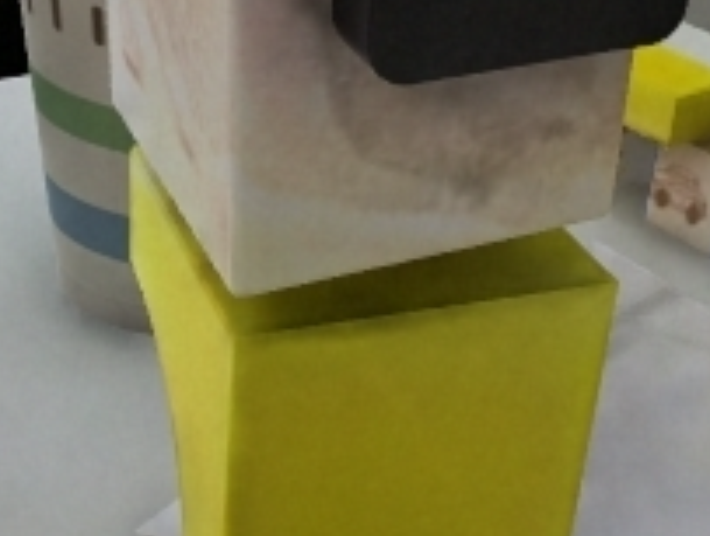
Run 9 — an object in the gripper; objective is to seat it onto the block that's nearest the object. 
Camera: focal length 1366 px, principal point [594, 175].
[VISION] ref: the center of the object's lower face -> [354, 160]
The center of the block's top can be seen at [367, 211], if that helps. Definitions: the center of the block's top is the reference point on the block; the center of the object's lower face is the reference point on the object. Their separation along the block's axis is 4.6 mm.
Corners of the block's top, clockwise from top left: [126, 145], [461, 121], [626, 281], [233, 338]
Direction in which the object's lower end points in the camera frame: [-0.12, 0.86, 0.49]
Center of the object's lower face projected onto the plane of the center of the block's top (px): [349, 214]
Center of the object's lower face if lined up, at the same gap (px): [372, 157]
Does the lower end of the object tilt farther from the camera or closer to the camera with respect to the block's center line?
Farther
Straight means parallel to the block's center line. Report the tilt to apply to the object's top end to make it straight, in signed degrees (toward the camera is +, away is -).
-5°
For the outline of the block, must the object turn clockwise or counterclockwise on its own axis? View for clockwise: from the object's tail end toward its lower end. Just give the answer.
Clockwise
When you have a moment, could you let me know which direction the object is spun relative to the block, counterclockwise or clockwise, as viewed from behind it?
Counterclockwise
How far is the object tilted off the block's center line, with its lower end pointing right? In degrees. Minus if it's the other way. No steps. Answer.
+2
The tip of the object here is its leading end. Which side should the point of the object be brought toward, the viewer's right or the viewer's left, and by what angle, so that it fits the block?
The viewer's left, 2°
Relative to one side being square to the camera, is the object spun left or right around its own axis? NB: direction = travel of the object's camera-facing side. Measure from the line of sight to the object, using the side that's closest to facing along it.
Right
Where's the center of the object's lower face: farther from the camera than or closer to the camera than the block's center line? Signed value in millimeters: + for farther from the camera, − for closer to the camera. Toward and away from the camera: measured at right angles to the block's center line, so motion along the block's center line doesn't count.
-0.9
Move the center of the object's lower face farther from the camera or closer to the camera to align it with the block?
Farther
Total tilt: 5°
